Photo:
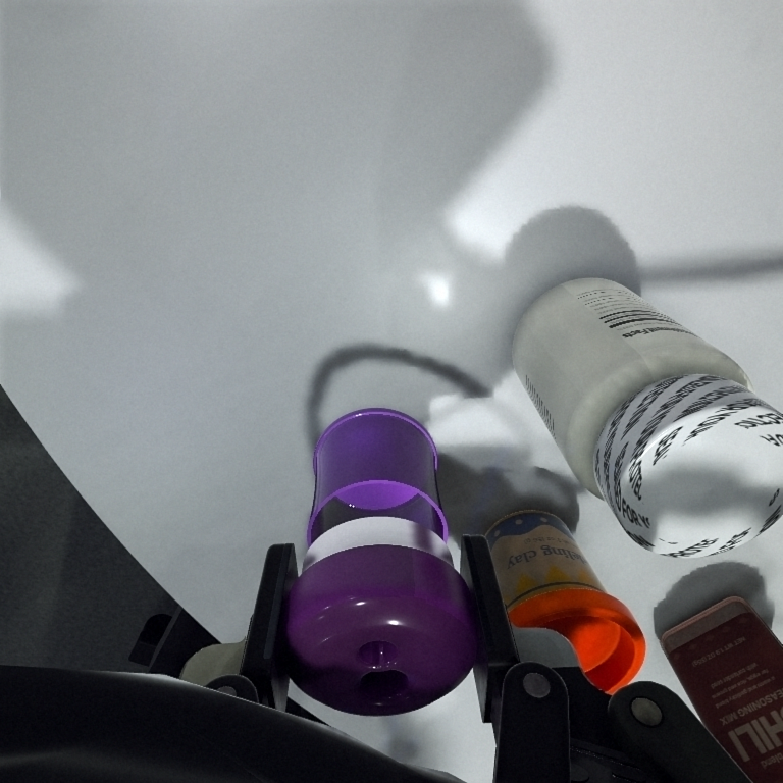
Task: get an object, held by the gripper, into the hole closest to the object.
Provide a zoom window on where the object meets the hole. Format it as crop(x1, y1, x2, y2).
crop(190, 410, 550, 770)
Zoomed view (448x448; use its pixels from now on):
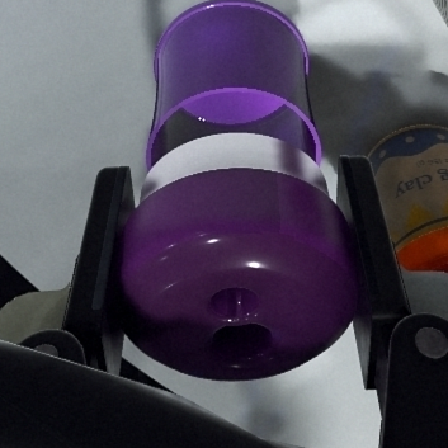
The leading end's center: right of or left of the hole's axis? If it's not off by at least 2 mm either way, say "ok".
ok
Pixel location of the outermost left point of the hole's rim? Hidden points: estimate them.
[150, 162]
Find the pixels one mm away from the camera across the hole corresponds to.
3.1
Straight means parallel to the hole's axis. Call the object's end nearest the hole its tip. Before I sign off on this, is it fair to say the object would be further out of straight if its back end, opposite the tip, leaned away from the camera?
Yes
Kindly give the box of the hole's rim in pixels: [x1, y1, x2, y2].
[150, 92, 315, 220]
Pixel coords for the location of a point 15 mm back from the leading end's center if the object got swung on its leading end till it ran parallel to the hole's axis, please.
[236, 258]
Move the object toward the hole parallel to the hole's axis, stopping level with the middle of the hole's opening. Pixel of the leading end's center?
[233, 131]
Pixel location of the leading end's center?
[234, 201]
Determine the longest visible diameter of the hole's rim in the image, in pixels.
165
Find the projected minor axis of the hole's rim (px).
127
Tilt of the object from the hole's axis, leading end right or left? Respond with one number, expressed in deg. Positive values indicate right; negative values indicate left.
0
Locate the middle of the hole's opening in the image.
[234, 159]
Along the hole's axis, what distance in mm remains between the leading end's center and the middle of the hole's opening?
23 mm
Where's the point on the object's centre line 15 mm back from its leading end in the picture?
[236, 263]
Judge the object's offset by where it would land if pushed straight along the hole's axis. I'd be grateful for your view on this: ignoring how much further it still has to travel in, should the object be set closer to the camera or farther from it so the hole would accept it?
farther
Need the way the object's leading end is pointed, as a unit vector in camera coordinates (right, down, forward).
[-0.04, -0.52, 0.85]
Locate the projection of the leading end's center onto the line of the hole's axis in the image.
[235, 231]
